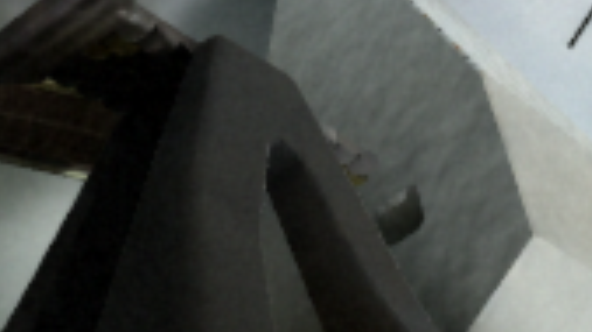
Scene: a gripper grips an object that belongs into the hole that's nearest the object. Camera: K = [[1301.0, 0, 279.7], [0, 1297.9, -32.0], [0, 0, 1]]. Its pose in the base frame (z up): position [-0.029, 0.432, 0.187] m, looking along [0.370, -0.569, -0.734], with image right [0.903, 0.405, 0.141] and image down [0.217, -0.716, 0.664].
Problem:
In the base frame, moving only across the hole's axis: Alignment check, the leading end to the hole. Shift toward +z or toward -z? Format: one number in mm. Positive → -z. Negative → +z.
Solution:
-2.6

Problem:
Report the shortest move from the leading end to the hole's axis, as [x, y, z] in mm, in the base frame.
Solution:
[-1.3, -3.1, 2.6]

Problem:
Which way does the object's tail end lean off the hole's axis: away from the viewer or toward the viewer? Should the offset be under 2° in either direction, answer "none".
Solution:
none

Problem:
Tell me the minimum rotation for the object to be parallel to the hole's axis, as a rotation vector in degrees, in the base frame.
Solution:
[-1, -2, 0]

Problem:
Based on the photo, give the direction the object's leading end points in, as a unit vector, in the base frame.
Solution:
[0.92, -0.38, -0.03]
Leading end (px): (350, 187)
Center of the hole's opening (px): (370, 235)
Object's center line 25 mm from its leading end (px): (221, 115)
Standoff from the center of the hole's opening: 7.5 mm
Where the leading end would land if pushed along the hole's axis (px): (385, 208)
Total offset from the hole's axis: 4.3 mm
